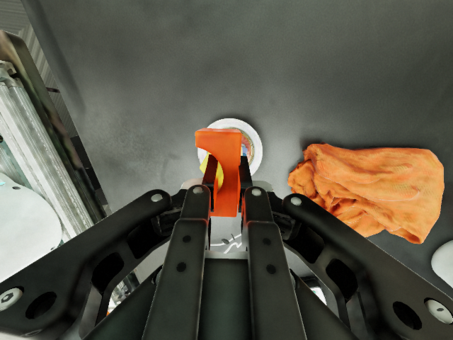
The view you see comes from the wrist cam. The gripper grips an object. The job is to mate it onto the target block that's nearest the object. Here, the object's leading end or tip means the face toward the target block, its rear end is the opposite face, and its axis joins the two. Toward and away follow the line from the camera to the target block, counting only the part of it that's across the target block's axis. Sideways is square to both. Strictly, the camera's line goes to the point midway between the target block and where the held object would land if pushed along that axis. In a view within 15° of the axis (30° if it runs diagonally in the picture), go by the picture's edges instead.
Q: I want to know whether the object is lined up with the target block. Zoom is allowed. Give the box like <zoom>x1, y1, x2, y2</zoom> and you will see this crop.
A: <zoom>170, 110, 270, 210</zoom>
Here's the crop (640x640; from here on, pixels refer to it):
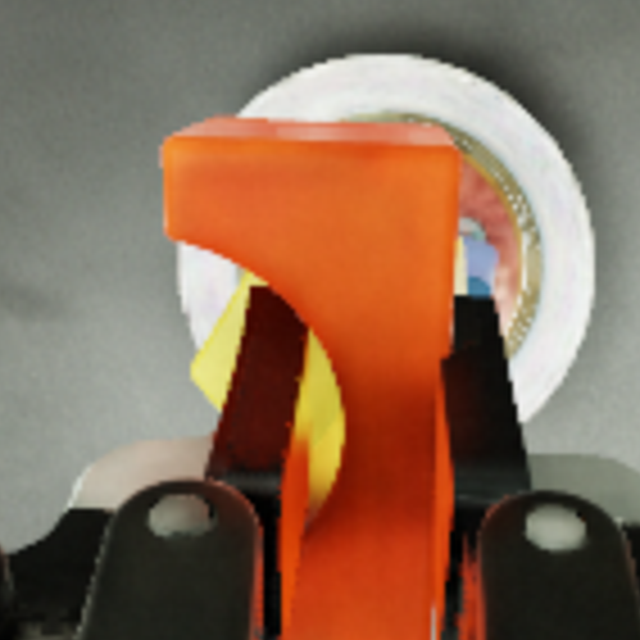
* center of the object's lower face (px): (320, 358)
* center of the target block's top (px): (328, 368)
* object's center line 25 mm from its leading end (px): (307, 422)
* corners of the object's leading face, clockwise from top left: (206, 115), (447, 125), (419, 572), (208, 563)
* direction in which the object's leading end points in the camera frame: [0.02, -0.30, 0.95]
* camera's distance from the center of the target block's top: 15.6 cm
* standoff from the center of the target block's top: 14.1 mm
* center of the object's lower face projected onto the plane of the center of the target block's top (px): (336, 332)
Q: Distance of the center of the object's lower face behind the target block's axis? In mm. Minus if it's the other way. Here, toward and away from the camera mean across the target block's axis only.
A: -5.3
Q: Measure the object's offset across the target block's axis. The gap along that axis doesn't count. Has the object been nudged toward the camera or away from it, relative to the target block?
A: Toward it
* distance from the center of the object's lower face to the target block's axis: 5.5 mm
